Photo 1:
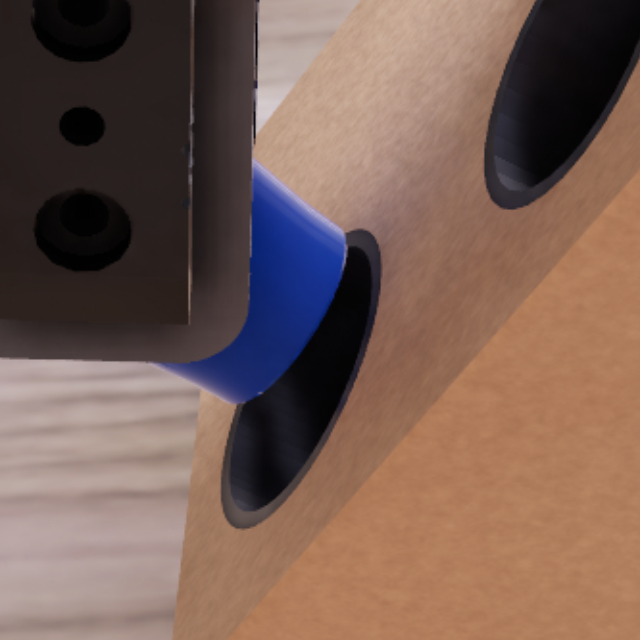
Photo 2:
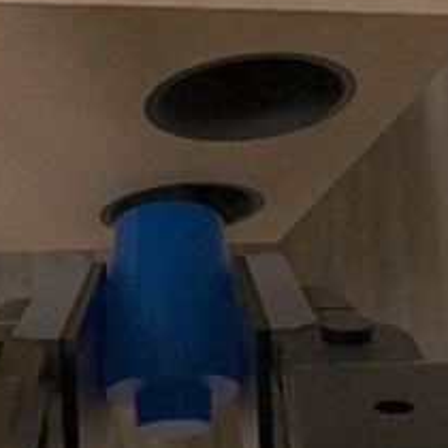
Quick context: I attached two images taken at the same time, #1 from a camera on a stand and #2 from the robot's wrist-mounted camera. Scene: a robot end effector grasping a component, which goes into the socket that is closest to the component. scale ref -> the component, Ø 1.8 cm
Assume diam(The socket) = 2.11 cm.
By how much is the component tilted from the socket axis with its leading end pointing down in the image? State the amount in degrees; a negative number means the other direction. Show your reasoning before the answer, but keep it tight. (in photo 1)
Leading end at (286, 317)
10 mm back along its center line: (176, 246)
If it were straight, that would be at (167, 263)
The difference has a component of 18.9 px up in the image
At about 13.76 px/mm, that's 18.9 / 13.76 = 1.4 mm
Its rear end leans asin(1.4 / 10) = 8° that way, so its leading end points down in the image
=> 8
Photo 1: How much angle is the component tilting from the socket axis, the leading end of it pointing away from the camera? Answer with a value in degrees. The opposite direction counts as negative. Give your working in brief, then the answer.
Leading end at (286, 317)
10 mm back along its center line: (176, 246)
If it were straight, that would be at (167, 263)
The difference has a component of 0.5 px toward the camera
At about 3.74 px/mm, that's 0.5 / 3.74 = 0.1 mm
Its rear end leans asin(0.1 / 10) = 1° that way, so its leading end points away from the camera
=> 1
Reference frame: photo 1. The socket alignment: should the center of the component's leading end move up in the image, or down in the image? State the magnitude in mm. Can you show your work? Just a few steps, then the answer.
Leading end at (286, 317), socket at (299, 378)
Gap along the axis ≈ 2.7 mm
Pushed straight in, it lands at (318, 331)
Its miss has a component of 50.9 px up in the image
Scale that way ≈ 13.59 px/mm
Offset = 50.9 / 13.59 = 3.7 mm
=> down, 3.7 mm
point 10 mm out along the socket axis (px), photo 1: (180, 325)
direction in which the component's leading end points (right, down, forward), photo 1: [0.80, 0.51, 0.31]
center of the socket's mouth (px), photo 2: (183, 210)
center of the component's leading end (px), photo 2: (168, 223)
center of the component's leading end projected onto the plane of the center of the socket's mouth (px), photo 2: (167, 205)
